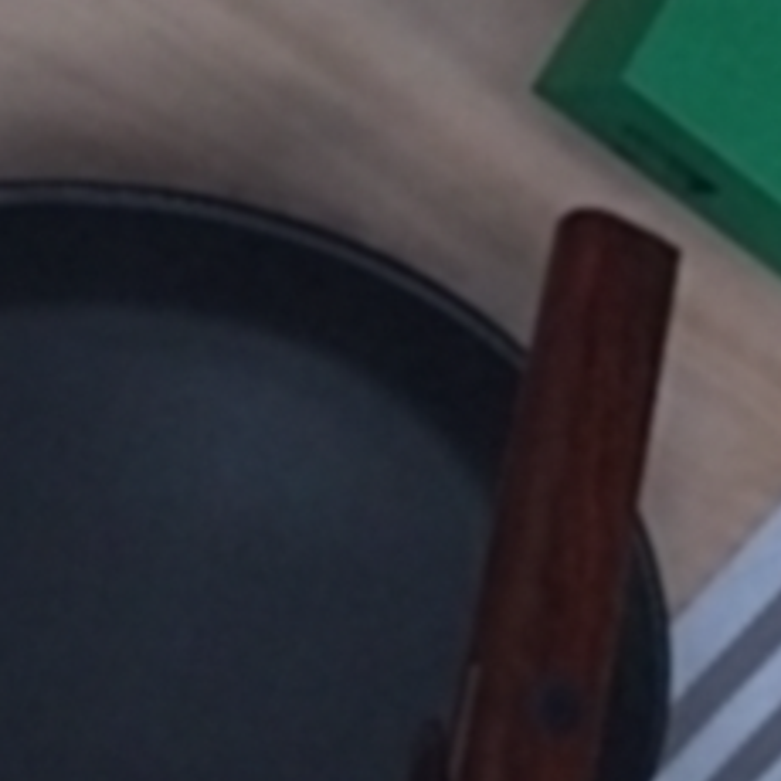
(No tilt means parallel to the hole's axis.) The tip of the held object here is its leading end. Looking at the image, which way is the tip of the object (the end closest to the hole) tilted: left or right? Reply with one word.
left
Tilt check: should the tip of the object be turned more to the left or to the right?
right
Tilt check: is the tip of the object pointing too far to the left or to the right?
left
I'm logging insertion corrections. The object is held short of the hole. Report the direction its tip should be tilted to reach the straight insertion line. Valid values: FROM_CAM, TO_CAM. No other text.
TO_CAM
